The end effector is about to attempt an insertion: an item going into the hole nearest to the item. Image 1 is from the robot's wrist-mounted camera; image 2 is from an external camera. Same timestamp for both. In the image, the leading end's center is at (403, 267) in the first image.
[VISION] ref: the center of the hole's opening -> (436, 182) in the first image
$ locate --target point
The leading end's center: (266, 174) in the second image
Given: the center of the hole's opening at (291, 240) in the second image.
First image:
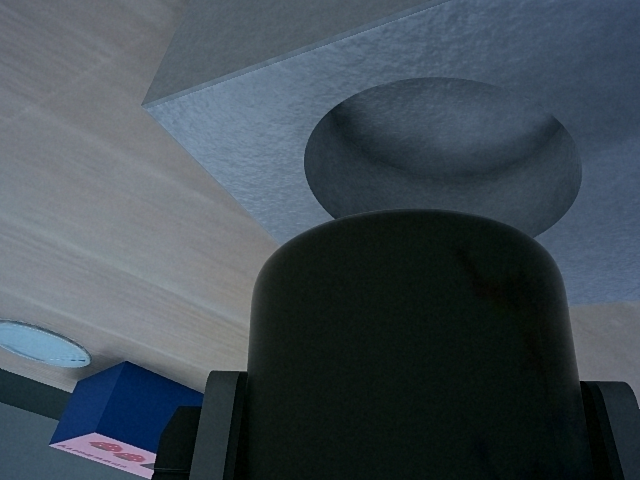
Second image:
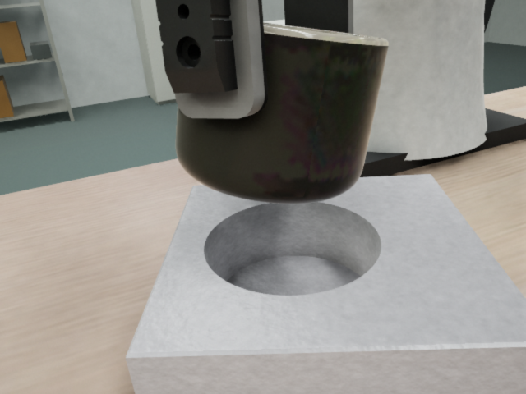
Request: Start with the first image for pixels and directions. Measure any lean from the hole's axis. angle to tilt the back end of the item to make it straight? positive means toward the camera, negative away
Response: +7.4°
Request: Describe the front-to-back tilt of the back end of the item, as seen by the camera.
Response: Leaning away from the camera
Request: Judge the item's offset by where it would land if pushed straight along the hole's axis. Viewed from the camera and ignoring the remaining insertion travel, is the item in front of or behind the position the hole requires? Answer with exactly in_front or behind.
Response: in_front
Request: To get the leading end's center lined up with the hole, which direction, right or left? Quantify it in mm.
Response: 5 mm right
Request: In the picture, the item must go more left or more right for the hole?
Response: More right
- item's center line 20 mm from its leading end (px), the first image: (408, 369)
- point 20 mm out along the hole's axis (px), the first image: (429, 258)
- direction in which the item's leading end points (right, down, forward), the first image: [0.02, -0.90, 0.44]
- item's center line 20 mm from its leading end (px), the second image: (274, 112)
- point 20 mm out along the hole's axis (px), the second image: (288, 187)
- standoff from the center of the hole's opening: 26 mm
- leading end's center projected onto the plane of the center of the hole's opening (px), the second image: (271, 244)
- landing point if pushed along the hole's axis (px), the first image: (415, 165)
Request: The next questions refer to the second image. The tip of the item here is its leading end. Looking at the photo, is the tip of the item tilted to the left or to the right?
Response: To the left.
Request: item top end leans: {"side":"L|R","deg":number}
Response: {"side":"R","deg":10.3}
